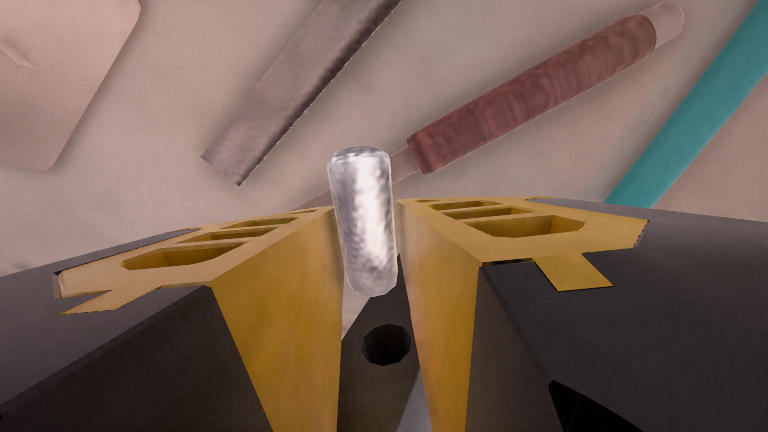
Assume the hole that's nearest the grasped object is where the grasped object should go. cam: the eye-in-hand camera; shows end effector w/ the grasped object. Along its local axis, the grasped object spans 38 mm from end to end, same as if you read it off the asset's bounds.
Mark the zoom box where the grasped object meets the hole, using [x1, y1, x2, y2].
[150, 60, 510, 420]
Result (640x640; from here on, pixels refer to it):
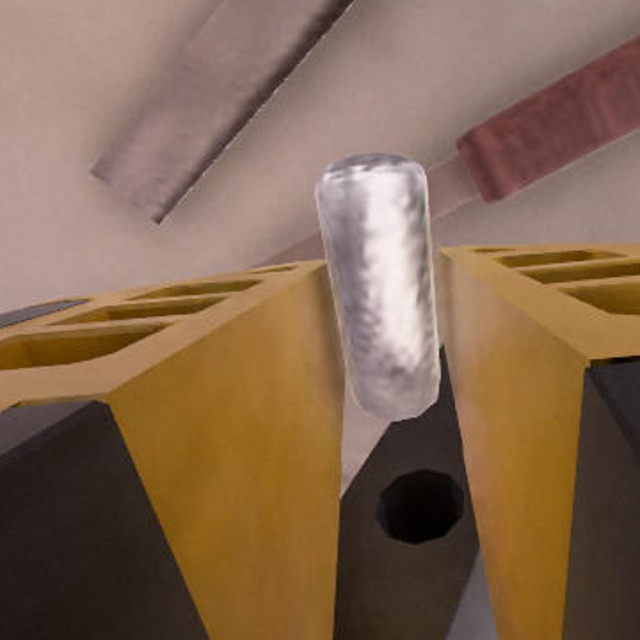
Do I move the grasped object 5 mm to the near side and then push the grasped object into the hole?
No. Swing the grasped object's back end 4° left and 4° to the far side, pivoting on its leading end. Then make that move, and guide it straight in.
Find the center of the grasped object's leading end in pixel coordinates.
(397, 396)
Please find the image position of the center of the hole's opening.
(419, 504)
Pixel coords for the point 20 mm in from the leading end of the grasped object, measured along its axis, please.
(384, 287)
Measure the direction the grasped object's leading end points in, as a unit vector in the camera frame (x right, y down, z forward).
[0.08, 0.86, 0.51]
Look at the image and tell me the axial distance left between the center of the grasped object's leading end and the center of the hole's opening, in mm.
18
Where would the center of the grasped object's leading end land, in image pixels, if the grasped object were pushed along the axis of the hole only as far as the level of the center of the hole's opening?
(416, 479)
